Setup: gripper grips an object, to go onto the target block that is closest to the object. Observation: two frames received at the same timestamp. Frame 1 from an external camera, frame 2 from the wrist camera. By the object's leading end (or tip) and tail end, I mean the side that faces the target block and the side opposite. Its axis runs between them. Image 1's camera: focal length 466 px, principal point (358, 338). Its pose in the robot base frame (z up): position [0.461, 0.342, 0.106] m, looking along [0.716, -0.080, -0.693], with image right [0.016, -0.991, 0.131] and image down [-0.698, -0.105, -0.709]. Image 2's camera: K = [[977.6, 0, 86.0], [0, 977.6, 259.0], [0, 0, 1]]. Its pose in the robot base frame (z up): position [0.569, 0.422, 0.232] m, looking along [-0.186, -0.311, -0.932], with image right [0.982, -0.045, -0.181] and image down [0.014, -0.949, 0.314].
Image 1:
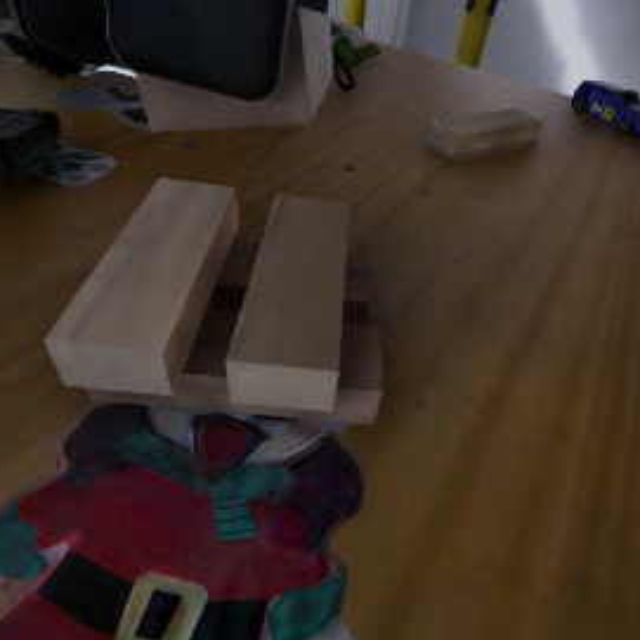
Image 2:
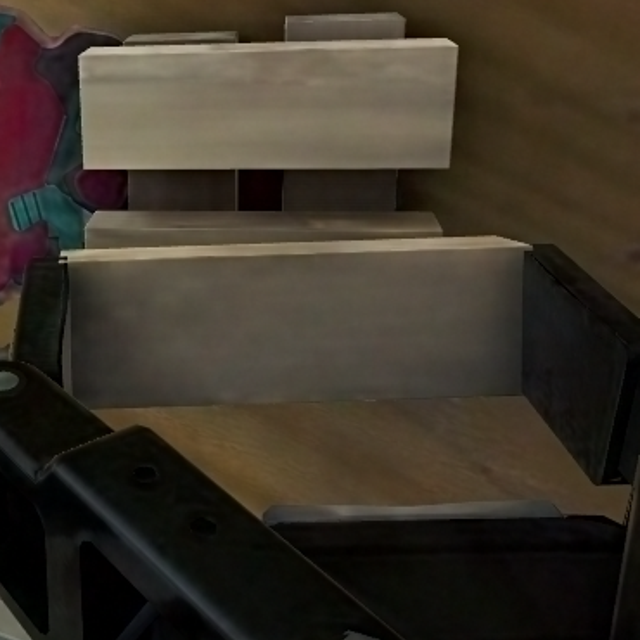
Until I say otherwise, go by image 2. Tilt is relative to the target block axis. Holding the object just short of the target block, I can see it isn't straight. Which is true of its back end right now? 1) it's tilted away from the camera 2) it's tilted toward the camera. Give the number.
2

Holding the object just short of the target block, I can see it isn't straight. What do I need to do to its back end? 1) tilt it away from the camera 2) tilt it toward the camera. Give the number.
1

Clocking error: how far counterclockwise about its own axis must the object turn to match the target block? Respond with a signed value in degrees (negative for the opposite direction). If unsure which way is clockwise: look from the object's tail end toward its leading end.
0

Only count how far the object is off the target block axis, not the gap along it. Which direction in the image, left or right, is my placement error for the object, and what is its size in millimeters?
Right, 4.2 mm

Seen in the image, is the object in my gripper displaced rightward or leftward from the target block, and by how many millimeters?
Rightward, 4.2 mm

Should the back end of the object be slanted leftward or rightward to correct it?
It should be slanted leftward.

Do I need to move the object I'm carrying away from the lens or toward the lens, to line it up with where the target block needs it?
I need to move it away from the lens.

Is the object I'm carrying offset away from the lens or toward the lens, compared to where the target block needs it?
It's offset toward the lens.
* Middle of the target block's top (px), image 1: (301, 264)
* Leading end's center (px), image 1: (270, 97)
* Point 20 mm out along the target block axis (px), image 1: (304, 196)
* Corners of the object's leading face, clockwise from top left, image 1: (150, 133), (248, 82), (333, 77), (310, 123)
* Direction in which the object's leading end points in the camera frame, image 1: [0.05, 0.83, 0.56]
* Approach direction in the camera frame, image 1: [-0.13, 0.71, 0.69]
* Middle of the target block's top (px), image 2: (257, 283)
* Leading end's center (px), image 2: (278, 312)
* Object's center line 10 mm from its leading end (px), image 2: (290, 323)
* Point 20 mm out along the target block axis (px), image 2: (255, 317)
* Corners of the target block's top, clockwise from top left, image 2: (82, 226), (445, 229), (437, 342), (87, 332)
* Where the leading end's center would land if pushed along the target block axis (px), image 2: (278, 243)
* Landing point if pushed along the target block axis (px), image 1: (270, 251)

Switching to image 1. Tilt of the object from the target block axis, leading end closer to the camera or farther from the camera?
Closer

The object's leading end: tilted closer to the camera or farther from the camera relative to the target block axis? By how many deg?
Closer, 12 degrees
